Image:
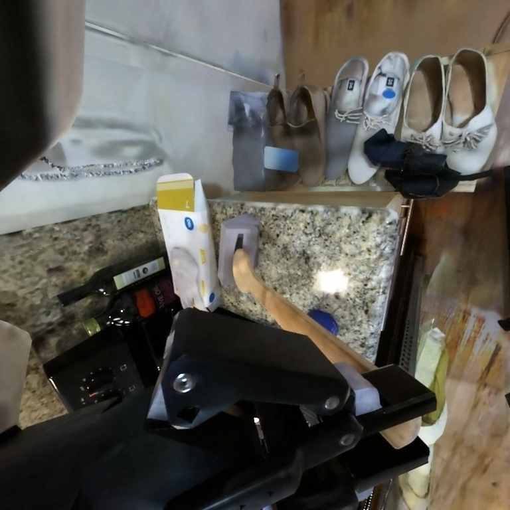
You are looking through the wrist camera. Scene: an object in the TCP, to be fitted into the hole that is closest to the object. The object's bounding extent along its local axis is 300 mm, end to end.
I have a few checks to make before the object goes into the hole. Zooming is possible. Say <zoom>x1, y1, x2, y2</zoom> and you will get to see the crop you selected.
<zoom>160, 210, 330, 380</zoom>
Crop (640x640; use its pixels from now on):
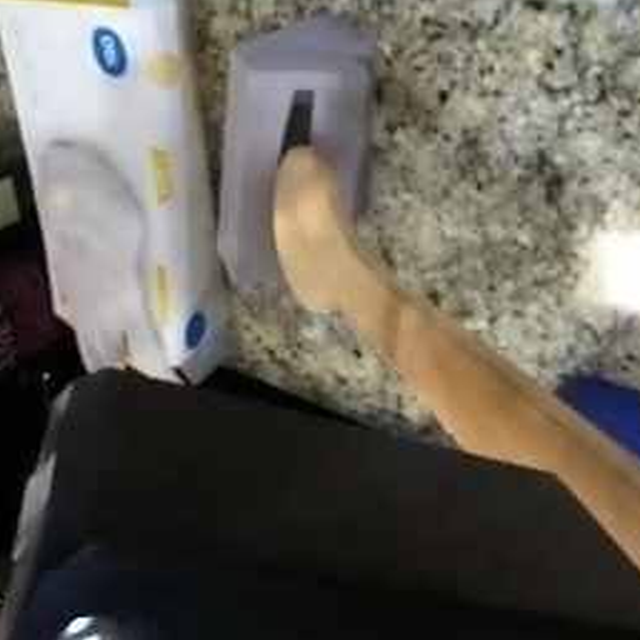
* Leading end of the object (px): x=278, y=201
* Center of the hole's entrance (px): x=292, y=173
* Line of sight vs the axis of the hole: 27°
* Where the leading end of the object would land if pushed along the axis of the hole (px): x=274, y=194

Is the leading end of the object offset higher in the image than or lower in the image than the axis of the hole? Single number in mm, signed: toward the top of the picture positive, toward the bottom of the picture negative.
-9

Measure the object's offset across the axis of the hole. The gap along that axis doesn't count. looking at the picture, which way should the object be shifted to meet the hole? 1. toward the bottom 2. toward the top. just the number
2

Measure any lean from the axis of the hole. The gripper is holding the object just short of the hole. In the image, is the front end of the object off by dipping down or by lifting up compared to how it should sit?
down

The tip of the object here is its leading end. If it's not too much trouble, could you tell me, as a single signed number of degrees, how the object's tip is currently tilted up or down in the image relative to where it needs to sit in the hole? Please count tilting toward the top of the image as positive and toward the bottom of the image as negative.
-9°

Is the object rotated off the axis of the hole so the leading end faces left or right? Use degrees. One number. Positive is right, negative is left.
0
